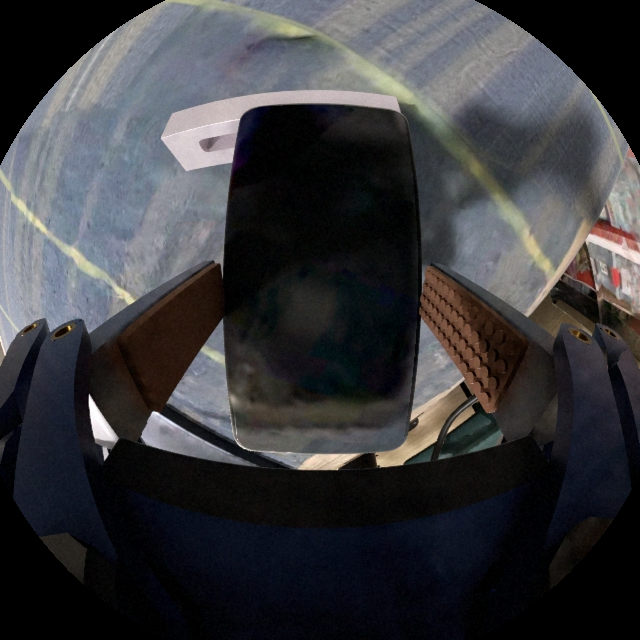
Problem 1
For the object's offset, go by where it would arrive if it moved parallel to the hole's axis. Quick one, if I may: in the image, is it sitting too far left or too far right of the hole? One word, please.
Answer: right
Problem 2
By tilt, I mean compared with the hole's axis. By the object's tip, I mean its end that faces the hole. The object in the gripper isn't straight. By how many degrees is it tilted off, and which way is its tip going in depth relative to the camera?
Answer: 9°, tip toward the camera
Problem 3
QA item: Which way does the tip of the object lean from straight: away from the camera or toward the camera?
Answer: The tip leans 9° toward the camera.
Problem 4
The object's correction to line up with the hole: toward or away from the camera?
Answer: Away
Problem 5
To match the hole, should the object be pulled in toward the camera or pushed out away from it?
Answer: Pushed out
